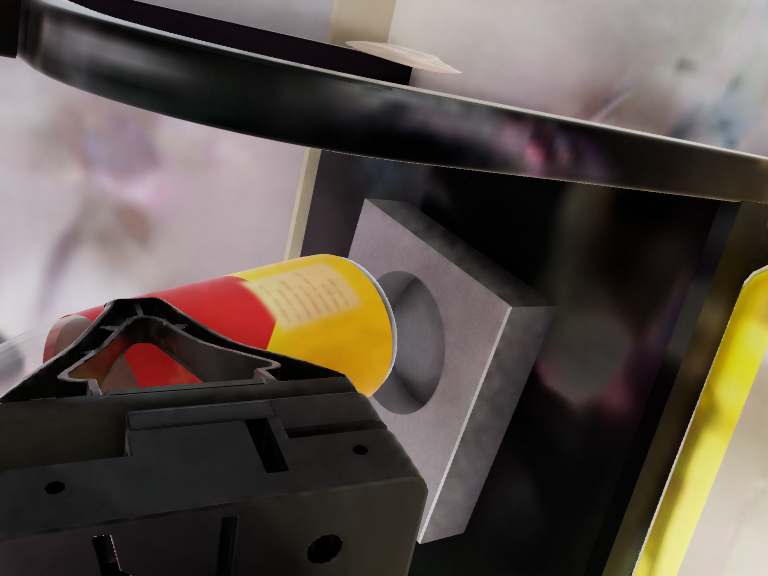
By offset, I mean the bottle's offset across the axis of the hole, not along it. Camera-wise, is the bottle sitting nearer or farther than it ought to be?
nearer
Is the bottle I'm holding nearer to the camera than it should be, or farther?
It's nearer than it should be.
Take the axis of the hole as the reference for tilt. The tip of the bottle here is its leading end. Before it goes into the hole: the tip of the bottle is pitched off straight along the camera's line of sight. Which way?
Away from the lens
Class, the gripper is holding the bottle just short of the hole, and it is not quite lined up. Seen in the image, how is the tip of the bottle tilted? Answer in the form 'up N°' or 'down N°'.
up 12.7°
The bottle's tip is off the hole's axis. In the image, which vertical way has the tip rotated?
Up
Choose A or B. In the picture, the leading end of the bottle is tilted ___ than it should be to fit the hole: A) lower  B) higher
B
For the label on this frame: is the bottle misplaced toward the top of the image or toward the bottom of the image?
Top
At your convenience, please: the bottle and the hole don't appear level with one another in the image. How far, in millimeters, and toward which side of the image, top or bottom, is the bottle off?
Toward the top, 7.1 mm
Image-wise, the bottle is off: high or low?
High
